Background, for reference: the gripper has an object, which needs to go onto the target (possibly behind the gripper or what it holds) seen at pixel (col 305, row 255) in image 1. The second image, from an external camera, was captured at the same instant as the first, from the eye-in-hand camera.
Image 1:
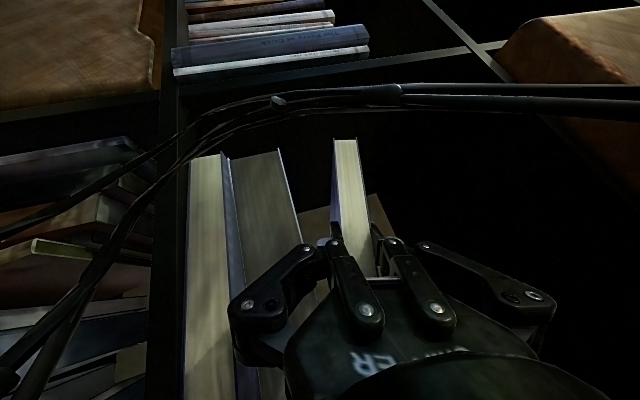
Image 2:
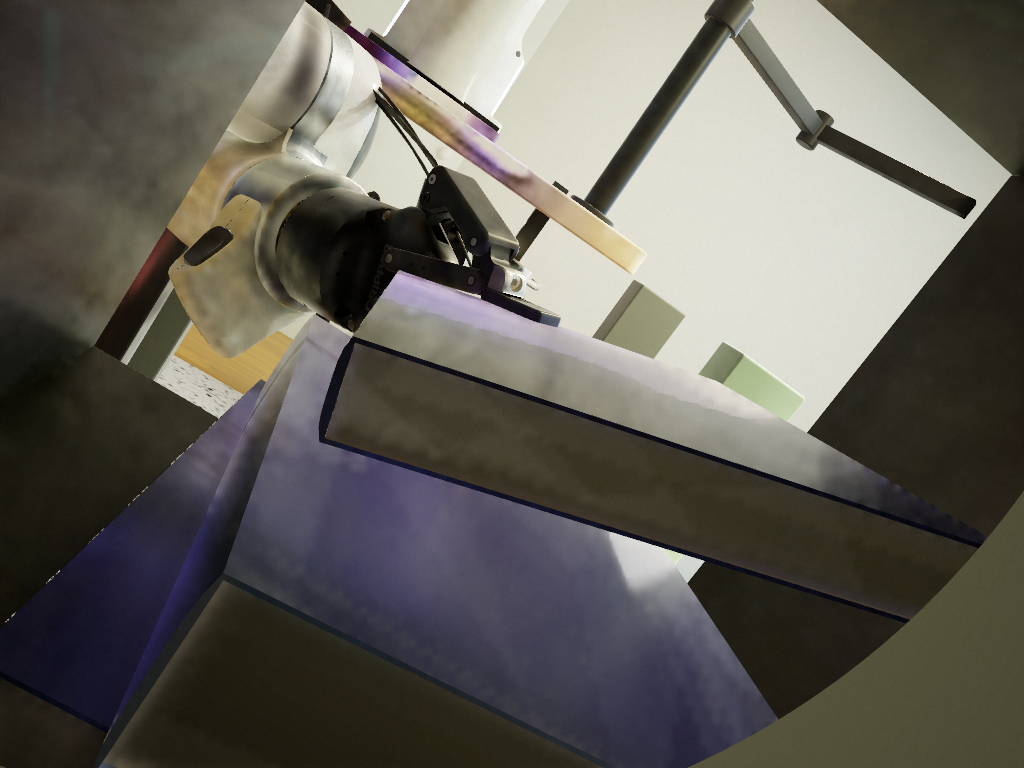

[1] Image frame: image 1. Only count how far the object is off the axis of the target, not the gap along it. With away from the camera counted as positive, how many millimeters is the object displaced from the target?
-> -16.2 mm
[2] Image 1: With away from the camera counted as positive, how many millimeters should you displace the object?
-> 16.2 mm
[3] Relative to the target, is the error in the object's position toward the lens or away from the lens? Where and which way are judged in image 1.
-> Toward the lens
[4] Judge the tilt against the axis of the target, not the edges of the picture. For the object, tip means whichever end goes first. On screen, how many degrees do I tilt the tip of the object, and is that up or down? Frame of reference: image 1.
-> 14°, down
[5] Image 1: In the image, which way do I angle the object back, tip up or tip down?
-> Tip down
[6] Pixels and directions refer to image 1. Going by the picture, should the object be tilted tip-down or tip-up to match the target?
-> tip-down
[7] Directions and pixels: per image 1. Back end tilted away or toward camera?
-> toward
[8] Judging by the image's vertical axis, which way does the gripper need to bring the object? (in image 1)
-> Down
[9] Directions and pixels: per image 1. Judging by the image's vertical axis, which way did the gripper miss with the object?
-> Up
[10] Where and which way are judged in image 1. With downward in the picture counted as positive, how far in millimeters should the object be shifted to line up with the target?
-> +1.1 mm
